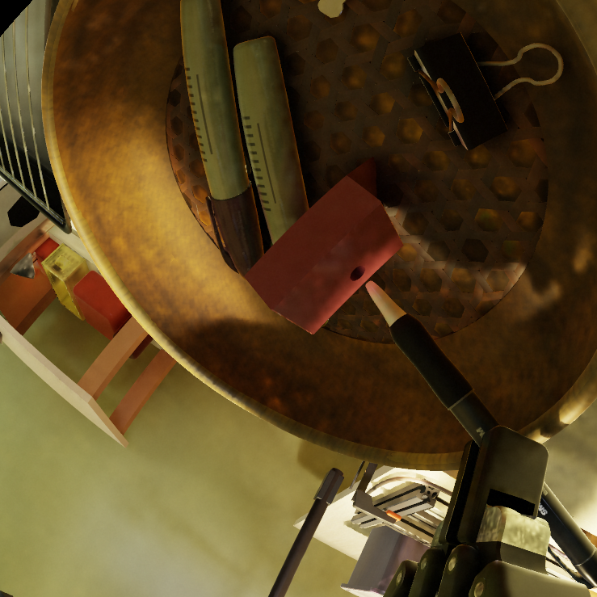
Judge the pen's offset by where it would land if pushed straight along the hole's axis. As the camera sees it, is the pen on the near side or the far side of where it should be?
the near side

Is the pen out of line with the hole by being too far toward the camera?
Yes

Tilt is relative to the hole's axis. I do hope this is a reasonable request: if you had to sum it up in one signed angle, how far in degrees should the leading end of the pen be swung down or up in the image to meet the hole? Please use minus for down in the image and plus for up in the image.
-7°

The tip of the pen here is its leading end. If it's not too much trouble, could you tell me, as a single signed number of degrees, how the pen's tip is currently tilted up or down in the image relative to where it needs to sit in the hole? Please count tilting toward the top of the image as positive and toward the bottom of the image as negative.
+7°

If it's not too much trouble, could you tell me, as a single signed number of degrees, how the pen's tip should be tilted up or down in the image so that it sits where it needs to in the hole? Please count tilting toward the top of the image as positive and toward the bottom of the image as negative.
-7°

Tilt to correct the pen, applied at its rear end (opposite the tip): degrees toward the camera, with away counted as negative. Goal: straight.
10°
